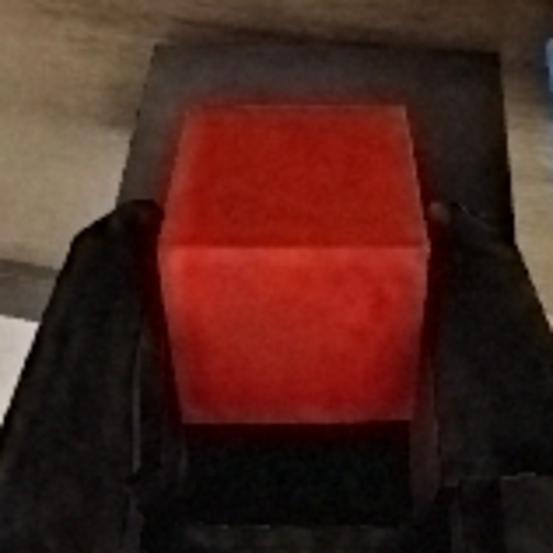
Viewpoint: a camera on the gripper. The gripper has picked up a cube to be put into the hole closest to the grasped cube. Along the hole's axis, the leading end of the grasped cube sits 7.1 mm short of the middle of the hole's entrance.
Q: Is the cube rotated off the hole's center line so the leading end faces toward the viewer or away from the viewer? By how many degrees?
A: toward, 19°
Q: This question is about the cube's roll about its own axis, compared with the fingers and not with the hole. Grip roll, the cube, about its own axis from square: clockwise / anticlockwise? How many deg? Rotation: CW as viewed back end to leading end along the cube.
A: 0°
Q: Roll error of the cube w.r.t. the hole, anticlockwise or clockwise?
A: anticlockwise
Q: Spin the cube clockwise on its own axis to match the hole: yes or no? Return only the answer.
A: yes
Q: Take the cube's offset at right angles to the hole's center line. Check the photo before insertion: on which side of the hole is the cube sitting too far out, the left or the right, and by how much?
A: The right, 7.6 mm
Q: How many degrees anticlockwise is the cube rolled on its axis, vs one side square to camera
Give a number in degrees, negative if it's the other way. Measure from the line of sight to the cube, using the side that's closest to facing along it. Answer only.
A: -3
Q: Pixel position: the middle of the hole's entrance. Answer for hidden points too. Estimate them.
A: [246, 367]
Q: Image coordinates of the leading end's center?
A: [297, 341]
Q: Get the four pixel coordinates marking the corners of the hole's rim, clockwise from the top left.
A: [149, 260], [370, 270], [361, 486], [112, 467]
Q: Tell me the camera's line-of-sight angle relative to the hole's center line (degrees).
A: 25°
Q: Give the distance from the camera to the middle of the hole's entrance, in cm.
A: 12.9 cm
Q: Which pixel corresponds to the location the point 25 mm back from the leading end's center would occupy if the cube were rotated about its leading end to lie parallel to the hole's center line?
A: [285, 247]
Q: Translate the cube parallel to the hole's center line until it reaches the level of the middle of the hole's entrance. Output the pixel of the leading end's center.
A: [299, 362]
